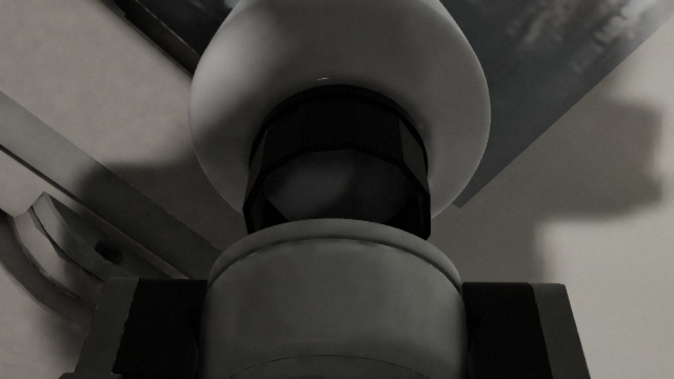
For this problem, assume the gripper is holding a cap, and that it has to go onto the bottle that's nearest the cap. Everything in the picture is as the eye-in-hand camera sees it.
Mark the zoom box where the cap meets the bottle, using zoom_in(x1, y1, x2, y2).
zoom_in(160, 39, 500, 379)
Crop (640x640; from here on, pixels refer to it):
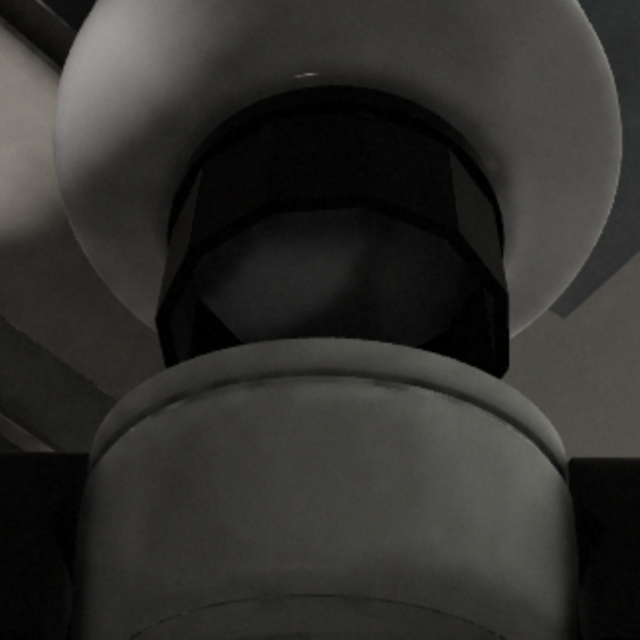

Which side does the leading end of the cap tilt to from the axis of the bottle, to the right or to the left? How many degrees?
1° right

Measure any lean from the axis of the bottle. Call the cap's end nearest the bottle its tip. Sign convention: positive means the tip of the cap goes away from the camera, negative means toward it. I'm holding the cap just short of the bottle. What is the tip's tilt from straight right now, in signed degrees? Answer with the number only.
-13

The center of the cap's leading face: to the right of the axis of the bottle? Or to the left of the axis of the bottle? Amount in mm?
0.4 mm left

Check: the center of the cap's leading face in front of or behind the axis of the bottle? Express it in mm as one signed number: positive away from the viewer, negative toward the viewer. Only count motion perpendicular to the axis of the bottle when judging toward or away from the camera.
0.1

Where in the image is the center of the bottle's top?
(334, 344)

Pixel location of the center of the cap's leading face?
(328, 480)

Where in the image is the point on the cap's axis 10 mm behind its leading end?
(325, 588)

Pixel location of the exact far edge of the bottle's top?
(332, 471)

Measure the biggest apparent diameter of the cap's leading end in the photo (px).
478

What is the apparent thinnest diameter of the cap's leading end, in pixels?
257

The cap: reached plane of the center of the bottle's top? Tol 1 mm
no

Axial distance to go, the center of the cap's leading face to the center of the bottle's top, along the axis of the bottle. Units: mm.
18.1 mm

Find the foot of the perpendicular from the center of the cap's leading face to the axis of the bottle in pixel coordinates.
(332, 479)

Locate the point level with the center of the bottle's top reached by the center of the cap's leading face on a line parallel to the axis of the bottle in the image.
(330, 344)

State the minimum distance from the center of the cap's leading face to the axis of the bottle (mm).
0.4

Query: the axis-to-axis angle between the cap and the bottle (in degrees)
13
